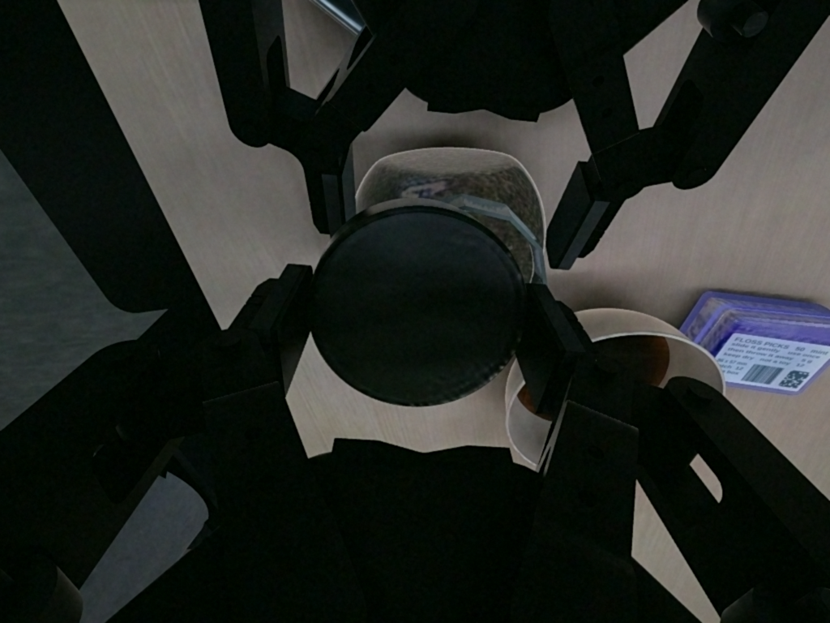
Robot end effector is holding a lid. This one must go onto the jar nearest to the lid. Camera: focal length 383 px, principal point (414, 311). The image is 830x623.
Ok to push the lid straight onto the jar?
No. Swing the lid's back end 3° left and 9° farther from the camera, pivoting on its leading end. Shift the lid 17 mm right and 2 mm farther from the camera. Then slide it straight on.
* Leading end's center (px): (413, 298)
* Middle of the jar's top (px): (462, 289)
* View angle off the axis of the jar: 31°
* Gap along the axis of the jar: 8 mm
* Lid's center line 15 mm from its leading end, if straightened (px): (411, 323)
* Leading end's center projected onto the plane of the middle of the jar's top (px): (413, 287)
